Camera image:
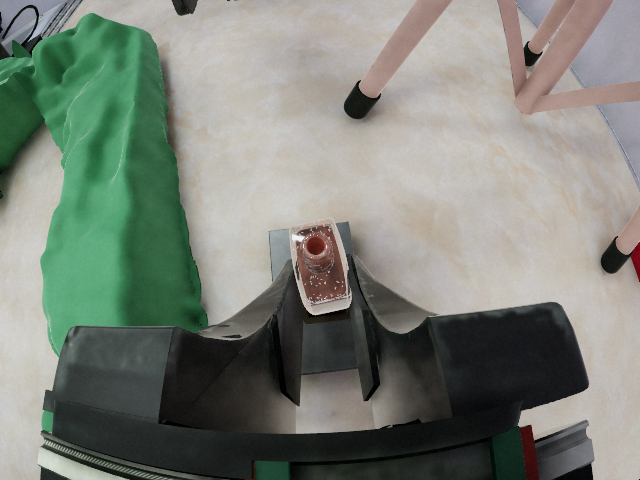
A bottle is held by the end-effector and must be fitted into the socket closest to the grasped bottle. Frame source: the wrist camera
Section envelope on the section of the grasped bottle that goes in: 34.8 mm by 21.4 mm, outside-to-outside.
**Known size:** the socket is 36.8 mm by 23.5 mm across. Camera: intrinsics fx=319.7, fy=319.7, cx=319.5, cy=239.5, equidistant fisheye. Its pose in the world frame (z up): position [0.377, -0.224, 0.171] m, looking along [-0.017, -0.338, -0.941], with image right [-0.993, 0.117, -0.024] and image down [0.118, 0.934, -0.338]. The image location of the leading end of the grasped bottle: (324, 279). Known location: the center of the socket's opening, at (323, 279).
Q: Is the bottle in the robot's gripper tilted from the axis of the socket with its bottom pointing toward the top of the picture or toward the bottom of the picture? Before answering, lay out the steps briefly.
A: Bottom at (324, 279)
30 mm back along its center line: (319, 259)
If it were straight, that would be at (323, 263)
The difference has a component of 4.0 px toward the top of the picture
At about 2.44 px/mm, that's 4.0 / 2.44 = 1.6 mm
Its back end leans asin(1.6 / 30) = 3° that way, so its bottom points toward the bottom of the picture
Final answer: Down
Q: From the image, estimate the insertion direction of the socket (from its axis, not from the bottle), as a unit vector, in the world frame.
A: [0.00, 0.00, -1.00]
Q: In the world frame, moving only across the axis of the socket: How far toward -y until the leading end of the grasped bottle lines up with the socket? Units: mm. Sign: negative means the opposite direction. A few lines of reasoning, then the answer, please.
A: Move to the right ≈ -0.5 mm, along [-0.99, 0.12, 0.00]
Move toward the bottom of the picture ≈ -1.9 mm, along [0.12, 0.99, 0.00]
y: -0.5 × 0.12 + -1.9 × 0.99 = -1.9 mm
Final answer: 1.9
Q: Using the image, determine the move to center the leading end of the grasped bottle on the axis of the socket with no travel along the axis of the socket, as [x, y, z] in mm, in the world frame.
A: [0.2, -2.0, 0.0]
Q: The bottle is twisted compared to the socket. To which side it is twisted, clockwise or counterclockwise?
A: Counterclockwise
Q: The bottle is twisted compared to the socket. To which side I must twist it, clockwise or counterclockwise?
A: Clockwise
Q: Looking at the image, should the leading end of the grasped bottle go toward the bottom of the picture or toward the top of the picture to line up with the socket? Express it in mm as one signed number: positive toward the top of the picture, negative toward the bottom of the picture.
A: 1.9
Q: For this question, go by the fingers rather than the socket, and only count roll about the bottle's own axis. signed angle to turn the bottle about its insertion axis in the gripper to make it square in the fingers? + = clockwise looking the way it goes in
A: +8°
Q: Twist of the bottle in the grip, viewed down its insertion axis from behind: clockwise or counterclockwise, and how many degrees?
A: Counterclockwise 8°
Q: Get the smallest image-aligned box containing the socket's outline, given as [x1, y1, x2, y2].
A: [297, 243, 351, 318]
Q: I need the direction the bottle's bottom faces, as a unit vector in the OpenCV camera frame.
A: [0.08, 0.39, 0.92]
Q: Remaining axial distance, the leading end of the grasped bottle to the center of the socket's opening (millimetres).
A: Can't tell exactly from nearly end-on: probably 0 to 14 mm. A side view would help.
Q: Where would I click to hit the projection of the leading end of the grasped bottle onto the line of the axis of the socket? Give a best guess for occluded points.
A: (323, 276)
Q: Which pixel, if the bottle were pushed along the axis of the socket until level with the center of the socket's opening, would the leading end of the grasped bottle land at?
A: (324, 283)
